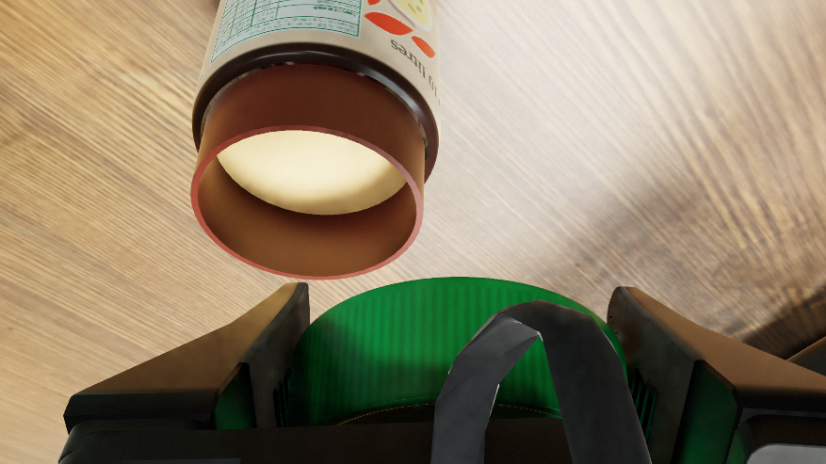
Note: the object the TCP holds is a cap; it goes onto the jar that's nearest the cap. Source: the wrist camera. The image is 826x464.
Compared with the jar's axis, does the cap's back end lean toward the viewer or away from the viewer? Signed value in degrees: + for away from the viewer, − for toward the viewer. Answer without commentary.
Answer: 1

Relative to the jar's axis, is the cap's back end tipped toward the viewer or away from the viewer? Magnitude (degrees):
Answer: away, 1°

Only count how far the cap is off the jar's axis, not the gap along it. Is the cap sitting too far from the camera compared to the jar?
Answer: No

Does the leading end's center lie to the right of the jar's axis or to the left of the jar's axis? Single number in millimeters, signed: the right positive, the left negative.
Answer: 36

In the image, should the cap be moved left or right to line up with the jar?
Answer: Left

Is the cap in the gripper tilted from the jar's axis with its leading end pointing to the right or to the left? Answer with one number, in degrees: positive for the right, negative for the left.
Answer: 0

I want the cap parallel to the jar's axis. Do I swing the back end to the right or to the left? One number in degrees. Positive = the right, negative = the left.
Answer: 0

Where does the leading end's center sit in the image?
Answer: [458, 374]

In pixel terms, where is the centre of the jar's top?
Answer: [308, 210]

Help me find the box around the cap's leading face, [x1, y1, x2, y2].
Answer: [293, 275, 624, 448]

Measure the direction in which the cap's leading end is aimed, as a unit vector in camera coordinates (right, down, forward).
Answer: [0.00, -0.80, 0.60]

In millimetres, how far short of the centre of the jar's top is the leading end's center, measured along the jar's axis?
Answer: 58 mm

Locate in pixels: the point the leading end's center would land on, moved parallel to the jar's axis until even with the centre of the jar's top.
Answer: [456, 171]

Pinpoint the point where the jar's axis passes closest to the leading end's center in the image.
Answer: [283, 408]

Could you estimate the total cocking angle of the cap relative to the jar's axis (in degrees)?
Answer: 1°
